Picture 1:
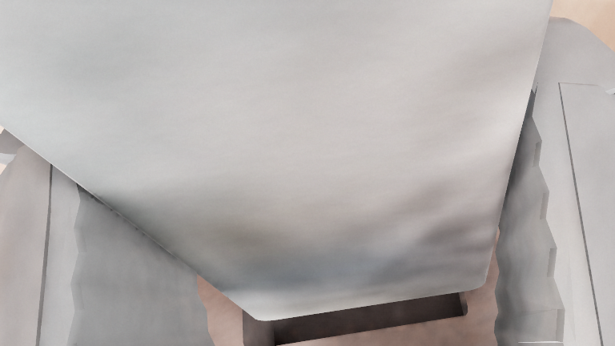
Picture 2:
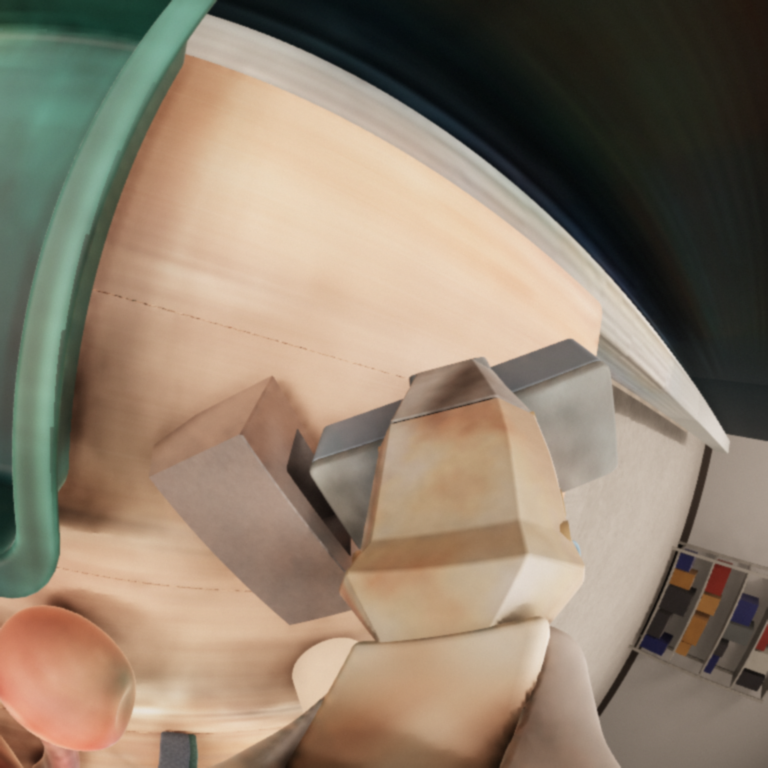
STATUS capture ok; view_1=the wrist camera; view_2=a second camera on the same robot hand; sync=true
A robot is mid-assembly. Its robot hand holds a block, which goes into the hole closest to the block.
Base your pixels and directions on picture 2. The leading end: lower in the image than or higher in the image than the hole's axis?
lower
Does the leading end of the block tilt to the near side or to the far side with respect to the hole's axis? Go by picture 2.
far side
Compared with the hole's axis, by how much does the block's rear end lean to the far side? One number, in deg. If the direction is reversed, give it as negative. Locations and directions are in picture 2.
-5
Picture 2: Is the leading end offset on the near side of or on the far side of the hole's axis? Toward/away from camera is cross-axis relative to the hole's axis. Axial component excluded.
far side
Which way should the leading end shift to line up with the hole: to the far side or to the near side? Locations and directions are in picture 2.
near side
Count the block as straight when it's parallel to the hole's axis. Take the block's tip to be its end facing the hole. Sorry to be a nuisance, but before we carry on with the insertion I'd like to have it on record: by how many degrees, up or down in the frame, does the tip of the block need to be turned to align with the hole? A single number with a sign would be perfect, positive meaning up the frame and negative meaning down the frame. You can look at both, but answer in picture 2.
-6°
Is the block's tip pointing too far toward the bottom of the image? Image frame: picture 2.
No
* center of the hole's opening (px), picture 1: x=344, y=266
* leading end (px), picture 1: x=359, y=239
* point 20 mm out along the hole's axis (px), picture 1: x=328, y=231
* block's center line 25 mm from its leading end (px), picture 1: x=345, y=200
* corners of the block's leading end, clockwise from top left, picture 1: x=253, y=195, x=450, y=160, x=481, y=289, x=262, y=323
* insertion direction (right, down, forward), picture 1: [0.24, 0.52, 0.82]
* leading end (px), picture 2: x=340, y=491
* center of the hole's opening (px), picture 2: x=323, y=493
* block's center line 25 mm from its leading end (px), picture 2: x=390, y=477
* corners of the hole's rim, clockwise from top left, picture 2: x=297, y=427, x=350, y=509, x=350, y=557, x=285, y=469
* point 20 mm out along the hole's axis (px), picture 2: x=363, y=477
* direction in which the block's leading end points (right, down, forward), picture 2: [-0.92, 0.33, 0.19]
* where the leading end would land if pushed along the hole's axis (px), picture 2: x=328, y=496
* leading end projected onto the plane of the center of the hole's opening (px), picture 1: x=363, y=249
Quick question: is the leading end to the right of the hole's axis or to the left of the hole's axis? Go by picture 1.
right
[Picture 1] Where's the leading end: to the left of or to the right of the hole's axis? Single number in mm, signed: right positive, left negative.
5.9
